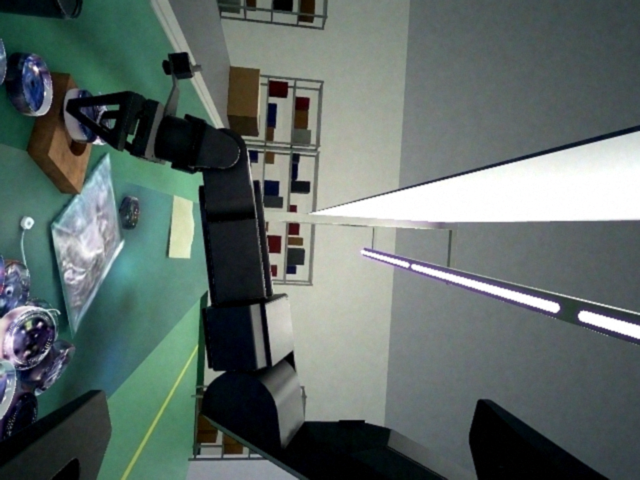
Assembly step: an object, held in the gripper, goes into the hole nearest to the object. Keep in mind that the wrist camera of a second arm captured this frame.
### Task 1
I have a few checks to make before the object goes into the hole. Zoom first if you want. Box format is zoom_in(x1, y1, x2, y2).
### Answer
zoom_in(0, 40, 150, 190)
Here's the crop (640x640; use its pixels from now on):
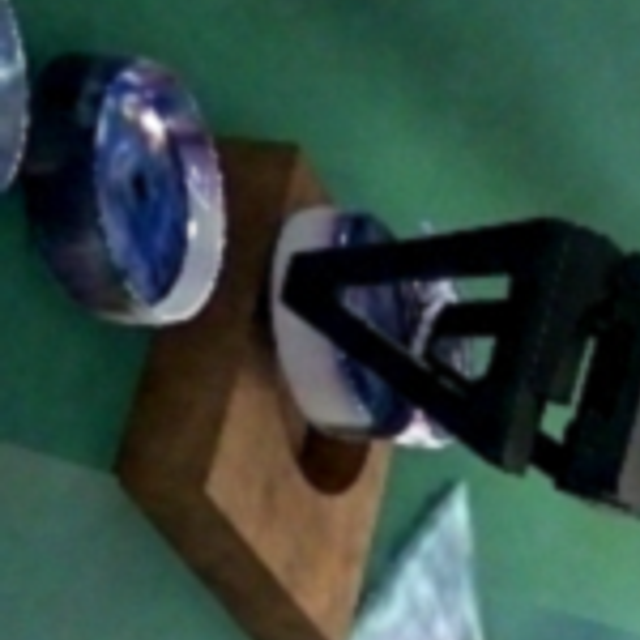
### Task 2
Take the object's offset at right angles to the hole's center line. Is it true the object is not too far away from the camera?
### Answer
Yes
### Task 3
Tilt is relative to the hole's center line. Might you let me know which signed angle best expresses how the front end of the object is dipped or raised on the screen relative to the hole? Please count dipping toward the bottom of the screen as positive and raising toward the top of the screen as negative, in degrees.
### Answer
+3.3°
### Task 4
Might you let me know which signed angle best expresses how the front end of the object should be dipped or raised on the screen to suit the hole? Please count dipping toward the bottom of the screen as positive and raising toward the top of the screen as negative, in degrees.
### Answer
-3.3°
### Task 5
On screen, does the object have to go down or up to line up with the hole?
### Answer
Down
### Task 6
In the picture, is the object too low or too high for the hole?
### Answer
It's too high in the picture.
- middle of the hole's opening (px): (329,381)
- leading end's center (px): (321,325)
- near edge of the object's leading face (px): (271,319)
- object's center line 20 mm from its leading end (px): (395,327)
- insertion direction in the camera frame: [-0.99, -0.05, -0.12]
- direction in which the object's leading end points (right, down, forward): [-0.99, 0.01, -0.12]
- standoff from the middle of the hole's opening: 5.3 mm
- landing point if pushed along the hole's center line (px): (301,323)
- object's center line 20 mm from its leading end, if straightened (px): (395,331)
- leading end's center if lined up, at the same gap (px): (347,382)
